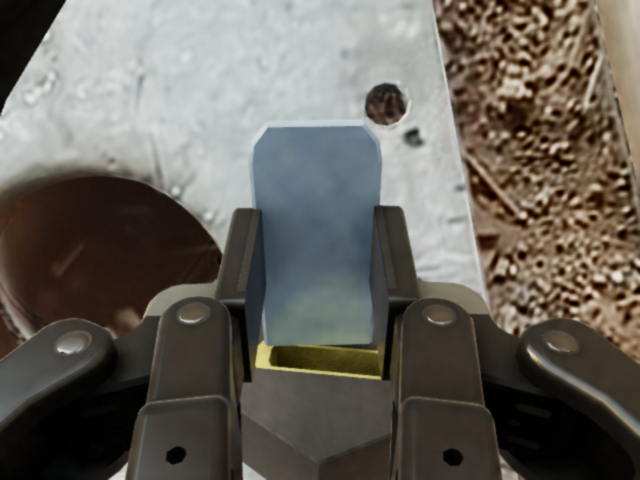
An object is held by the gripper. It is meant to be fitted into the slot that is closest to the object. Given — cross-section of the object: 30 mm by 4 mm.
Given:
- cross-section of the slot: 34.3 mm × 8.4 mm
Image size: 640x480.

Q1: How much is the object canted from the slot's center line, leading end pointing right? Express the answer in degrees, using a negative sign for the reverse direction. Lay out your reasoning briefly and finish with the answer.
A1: Leading end at (318, 340)
50 mm back along its center line: (315, 178)
If it were straight, that would be at (321, 182)
The difference has a component of 6.1 px left
At about 4.37 px/mm, that's 6.1 / 4.37 = 1.4 mm
Its rear end leans asin(1.4 / 50) = 2° that way, so its leading end points right
=> +2
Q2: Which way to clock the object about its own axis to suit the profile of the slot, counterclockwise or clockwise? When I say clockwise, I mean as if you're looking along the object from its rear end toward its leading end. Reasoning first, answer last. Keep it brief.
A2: Across its leading end, its midline runs from (264, 341) to (371, 339)
Matched to the slot, that would run from (265, 336) to (371, 343)
So it's rolled about 7° counterclockwise
=> clockwise
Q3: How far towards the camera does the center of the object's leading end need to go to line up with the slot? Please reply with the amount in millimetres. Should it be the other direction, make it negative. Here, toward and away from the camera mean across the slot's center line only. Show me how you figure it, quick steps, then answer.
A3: Leading end at (318, 340), slot at (331, 360)
Gap along the axis ≈ 3.4 mm
Pushed straight in, it lands at (318, 348)
Its miss has a component of 11.2 px away from the camera
Scale that way ≈ 2.65 px/mm
Offset = 11.2 / 2.65 = 4.2 mm
=> +4.2
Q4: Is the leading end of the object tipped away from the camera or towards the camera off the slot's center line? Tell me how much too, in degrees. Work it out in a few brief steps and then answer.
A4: If it were straight, the object would be seen about 45° from end-on
It's seen about 47° from end-on
Its rear end leans 47 - 45 = 2° away from the camera, so its leading end points towards the camera
=> 2 deg towards
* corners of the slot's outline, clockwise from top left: (272, 343), (393, 354), (393, 377), (267, 365)
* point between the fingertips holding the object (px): (318, 237)
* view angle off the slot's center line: 43 deg
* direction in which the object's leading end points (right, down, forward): [0.01, 0.85, 0.53]
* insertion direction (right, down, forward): [-0.02, 0.82, 0.57]
